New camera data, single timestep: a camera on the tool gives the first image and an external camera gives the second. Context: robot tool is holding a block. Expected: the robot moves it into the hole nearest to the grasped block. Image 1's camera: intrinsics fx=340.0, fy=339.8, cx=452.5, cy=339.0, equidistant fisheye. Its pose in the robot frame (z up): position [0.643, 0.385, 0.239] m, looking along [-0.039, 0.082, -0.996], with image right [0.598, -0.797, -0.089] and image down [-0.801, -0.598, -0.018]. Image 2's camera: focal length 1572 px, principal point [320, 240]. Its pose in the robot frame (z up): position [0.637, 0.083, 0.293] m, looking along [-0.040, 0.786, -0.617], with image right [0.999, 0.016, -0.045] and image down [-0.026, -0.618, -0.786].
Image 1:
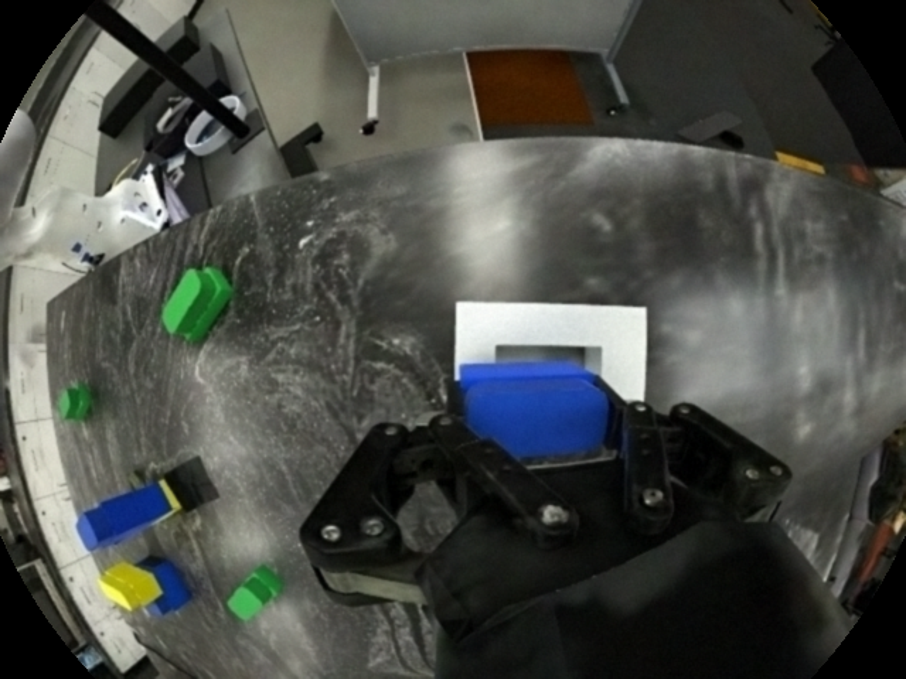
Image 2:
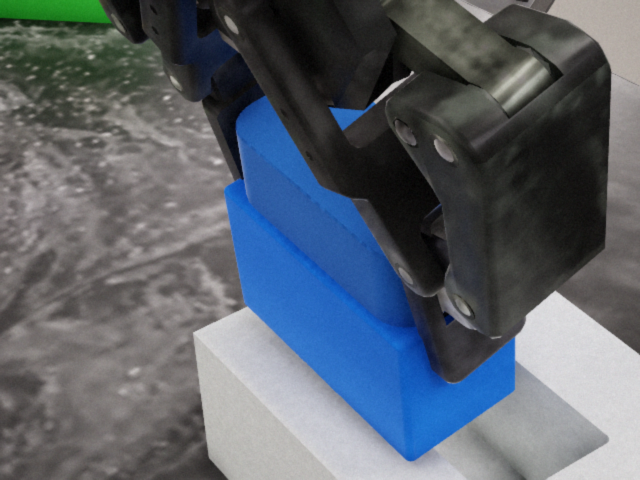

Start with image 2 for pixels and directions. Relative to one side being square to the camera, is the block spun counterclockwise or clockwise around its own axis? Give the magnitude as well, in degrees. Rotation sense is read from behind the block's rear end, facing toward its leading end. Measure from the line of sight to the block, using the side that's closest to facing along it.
Counterclockwise, 34.5 degrees
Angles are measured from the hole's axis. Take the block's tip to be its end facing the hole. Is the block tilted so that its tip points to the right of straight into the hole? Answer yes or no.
yes
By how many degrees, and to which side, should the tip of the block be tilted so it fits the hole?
2.1° to the left
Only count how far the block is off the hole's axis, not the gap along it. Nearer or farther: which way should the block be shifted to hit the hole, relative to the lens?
Nearer
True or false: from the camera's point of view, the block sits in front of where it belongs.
False
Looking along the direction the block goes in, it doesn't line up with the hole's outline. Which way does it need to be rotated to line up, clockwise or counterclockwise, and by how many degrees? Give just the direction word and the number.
clockwise 2.0
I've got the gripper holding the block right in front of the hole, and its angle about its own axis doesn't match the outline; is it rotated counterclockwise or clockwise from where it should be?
It's rotated 2.0° counterclockwise from where it should be.
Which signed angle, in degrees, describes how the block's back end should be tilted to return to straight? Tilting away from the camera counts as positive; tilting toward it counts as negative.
+8.0°
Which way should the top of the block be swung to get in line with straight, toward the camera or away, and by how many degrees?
Away from the camera, 8.0°
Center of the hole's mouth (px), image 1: [549, 373]
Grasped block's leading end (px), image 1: [515, 389]
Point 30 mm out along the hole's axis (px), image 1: [561, 378]
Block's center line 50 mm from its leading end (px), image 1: [536, 418]
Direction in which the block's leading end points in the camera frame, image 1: [0.00, -0.10, 1.00]
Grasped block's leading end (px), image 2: [375, 343]
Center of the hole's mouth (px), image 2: [461, 390]
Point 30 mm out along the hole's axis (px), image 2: [462, 289]
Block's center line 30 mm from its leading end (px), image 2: [366, 255]
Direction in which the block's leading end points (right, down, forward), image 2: [0.09, 0.69, 0.72]
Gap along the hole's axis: 0.49 cm
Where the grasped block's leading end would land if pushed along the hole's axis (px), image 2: [375, 359]
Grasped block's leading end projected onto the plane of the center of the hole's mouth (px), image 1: [514, 388]
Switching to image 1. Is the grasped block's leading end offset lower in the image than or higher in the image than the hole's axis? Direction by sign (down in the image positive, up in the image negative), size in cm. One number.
0.88
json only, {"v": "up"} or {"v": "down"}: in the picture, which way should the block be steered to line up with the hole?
{"v": "up"}
